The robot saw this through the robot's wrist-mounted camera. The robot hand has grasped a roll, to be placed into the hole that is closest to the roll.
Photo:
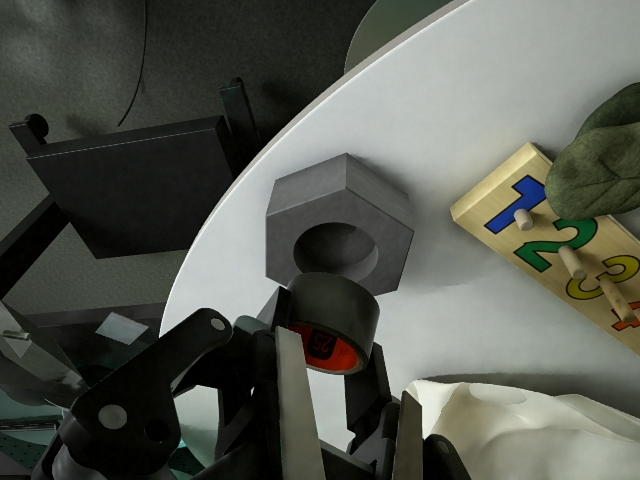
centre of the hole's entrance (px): (335, 255)
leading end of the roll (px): (332, 301)
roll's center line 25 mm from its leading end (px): (317, 347)
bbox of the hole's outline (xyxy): [293, 222, 377, 285]
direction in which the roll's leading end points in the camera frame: [0.29, -0.72, 0.63]
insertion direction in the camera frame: [0.06, -0.64, 0.77]
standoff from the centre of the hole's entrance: 36 mm
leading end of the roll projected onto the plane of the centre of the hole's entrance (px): (335, 252)
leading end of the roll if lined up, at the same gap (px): (332, 305)
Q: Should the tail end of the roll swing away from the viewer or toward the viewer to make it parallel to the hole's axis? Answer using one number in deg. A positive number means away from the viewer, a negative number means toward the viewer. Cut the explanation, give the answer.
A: -9
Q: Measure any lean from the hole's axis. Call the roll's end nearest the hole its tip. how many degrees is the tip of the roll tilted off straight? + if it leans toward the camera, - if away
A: +9°
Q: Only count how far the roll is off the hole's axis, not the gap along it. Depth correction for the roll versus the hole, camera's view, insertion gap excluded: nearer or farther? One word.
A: farther
